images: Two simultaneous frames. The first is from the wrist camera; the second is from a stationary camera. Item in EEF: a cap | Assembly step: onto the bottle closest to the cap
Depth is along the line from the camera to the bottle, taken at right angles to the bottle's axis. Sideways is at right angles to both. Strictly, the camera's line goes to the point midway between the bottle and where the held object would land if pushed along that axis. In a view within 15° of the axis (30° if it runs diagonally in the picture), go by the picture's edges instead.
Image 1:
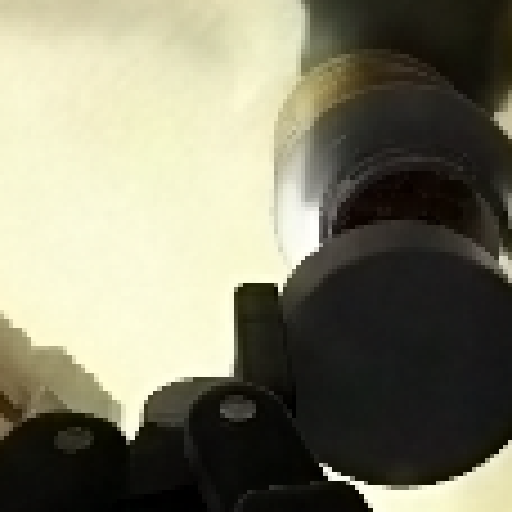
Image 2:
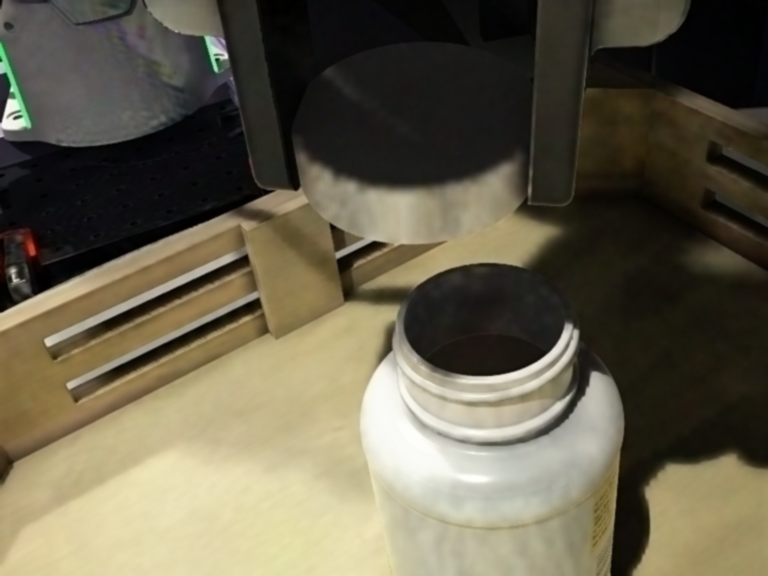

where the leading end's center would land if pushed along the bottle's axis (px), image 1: [371, 263]
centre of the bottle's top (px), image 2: [483, 317]
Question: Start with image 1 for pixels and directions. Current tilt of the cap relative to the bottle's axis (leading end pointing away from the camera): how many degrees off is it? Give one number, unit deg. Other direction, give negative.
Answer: -6.6
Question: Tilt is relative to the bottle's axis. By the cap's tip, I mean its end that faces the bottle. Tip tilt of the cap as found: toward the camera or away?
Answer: As found, the tip is tilted 6.6° toward the camera.
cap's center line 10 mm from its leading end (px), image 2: [415, 112]
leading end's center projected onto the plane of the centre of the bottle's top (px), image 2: [436, 326]
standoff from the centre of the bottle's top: 38.3 mm
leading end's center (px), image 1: [394, 338]
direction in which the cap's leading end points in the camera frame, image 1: [0.00, -0.25, 0.97]
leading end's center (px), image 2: [418, 161]
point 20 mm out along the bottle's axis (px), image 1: [434, 282]
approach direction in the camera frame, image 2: [0.12, 0.76, 0.64]
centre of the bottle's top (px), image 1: [418, 248]
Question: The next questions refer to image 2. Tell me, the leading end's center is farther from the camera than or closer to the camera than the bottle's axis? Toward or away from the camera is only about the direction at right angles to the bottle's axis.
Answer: closer
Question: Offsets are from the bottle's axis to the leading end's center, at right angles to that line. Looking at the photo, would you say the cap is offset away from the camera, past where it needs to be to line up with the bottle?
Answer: No
